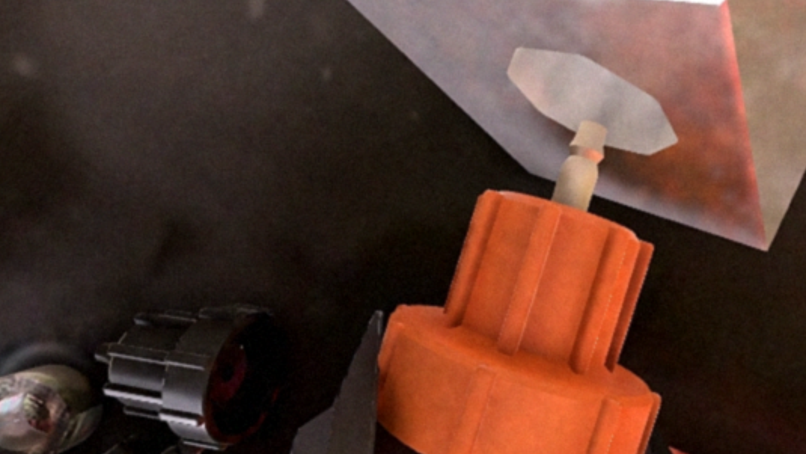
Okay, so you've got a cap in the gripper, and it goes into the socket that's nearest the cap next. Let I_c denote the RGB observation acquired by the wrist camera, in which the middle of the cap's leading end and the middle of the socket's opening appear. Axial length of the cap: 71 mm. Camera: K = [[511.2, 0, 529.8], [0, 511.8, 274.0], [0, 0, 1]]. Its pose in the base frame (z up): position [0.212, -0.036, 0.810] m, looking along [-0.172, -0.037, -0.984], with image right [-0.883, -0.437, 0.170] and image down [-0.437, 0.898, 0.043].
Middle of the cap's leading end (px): (594, 126)
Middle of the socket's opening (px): (589, 106)
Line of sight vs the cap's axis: 74.5 degrees
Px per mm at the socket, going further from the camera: 1.7
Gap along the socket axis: 4.5 mm
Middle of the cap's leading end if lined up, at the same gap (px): (580, 124)
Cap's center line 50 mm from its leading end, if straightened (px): (496, 327)
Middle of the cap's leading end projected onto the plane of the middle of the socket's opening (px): (602, 108)
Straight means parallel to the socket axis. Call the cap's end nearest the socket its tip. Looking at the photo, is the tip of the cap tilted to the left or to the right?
To the left.
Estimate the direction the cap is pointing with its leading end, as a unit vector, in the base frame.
[0.16, -0.99, 0.04]
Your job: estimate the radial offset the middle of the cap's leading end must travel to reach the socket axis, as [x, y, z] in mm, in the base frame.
[2.5, 0.0, -3.2]
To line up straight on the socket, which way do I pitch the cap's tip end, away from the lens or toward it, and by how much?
Away from the lens, 3.9°
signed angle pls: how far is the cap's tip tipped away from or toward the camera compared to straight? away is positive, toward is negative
-3.9°
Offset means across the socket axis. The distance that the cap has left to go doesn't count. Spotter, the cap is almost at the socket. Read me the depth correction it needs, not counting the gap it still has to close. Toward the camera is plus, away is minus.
-2.8 mm
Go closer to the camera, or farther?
Farther.
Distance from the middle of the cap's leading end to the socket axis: 4.0 mm
